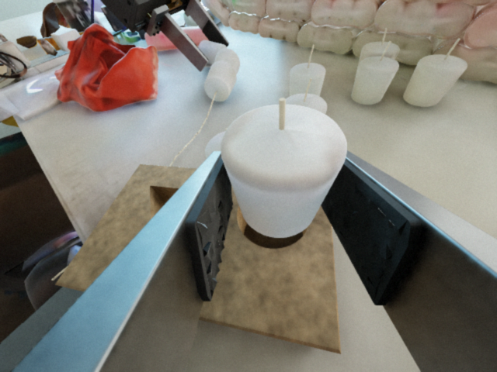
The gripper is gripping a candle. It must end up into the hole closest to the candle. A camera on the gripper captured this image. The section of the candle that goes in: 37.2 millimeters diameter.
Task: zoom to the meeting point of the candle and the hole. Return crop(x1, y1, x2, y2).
crop(130, 72, 430, 372)
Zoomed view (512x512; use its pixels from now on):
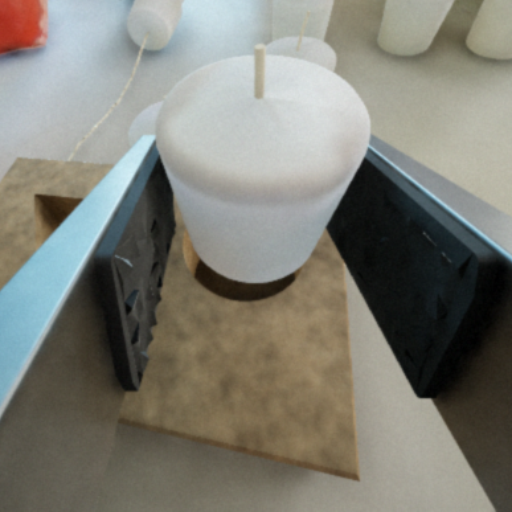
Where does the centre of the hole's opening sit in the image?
(243, 240)
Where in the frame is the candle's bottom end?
(251, 226)
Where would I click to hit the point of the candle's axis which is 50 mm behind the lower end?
(262, 49)
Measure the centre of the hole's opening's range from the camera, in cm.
10.3 cm
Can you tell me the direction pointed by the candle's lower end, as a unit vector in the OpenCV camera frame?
[0.08, 0.61, 0.79]
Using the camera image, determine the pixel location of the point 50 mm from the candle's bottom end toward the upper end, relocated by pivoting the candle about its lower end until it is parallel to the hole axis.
(255, 52)
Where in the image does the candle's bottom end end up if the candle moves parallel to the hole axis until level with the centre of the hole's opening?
(250, 249)
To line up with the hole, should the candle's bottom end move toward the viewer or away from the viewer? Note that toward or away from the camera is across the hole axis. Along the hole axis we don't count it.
away
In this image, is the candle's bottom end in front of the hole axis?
yes
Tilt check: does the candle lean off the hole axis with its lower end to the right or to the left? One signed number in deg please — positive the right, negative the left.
-1.2
